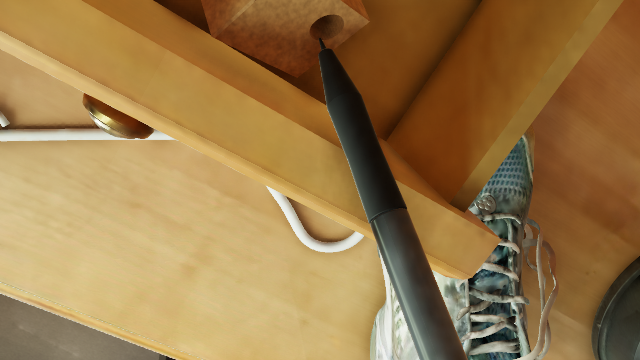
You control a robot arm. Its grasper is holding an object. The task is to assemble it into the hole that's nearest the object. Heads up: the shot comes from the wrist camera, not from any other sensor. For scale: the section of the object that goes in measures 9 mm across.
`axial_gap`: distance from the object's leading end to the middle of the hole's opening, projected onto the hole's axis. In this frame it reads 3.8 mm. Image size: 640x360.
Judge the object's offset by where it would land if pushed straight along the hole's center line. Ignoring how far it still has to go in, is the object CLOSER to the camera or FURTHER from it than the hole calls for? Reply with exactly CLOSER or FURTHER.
CLOSER
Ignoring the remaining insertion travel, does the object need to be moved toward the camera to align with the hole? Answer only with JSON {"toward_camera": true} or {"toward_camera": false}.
{"toward_camera": false}
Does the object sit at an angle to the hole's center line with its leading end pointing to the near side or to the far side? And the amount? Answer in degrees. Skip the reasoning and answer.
0.4 degrees to the near side
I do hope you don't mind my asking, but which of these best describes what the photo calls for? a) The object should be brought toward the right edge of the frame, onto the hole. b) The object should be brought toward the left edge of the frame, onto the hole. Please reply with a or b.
a
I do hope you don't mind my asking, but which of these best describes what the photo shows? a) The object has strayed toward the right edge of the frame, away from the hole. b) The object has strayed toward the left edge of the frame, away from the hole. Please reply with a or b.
b
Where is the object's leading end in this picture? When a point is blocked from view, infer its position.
(319, 38)
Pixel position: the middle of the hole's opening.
(326, 27)
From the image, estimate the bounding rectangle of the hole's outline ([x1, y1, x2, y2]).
[309, 14, 344, 40]
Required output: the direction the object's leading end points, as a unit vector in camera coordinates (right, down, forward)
[-0.31, -0.87, 0.38]
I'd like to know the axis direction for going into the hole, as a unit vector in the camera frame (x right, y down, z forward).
[-0.30, -0.87, 0.39]
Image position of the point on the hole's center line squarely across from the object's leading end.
(331, 38)
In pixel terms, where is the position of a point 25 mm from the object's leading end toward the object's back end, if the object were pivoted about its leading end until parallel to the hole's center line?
(351, 118)
